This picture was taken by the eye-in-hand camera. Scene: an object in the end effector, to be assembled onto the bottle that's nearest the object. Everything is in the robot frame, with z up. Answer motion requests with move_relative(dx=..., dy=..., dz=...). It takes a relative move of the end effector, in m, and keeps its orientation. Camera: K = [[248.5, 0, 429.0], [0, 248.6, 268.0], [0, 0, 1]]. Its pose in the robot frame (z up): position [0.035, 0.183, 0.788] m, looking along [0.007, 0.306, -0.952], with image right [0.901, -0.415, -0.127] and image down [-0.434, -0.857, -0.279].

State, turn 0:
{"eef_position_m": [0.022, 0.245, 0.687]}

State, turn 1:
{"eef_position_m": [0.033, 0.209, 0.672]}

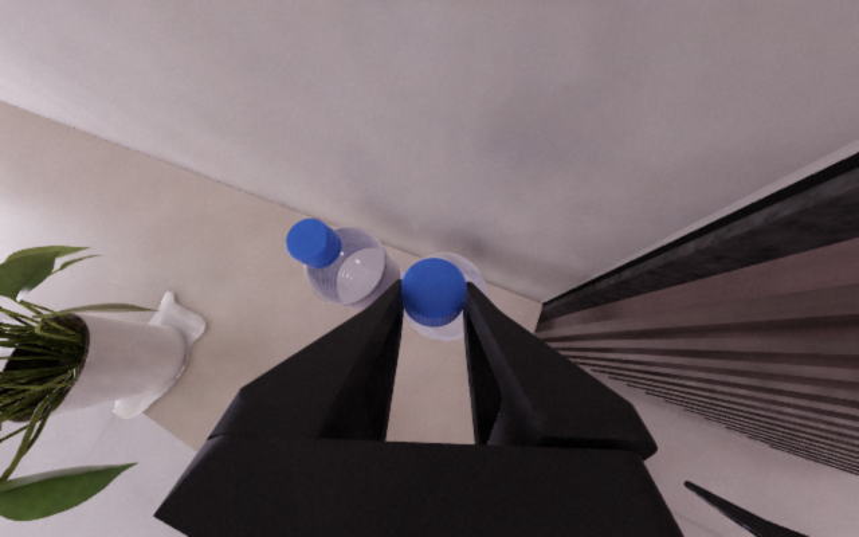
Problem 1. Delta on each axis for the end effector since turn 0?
[0.011, -0.036, -0.015]
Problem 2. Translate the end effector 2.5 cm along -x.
move_relative(dx=-0.025, dy=0.000, dz=0.000)
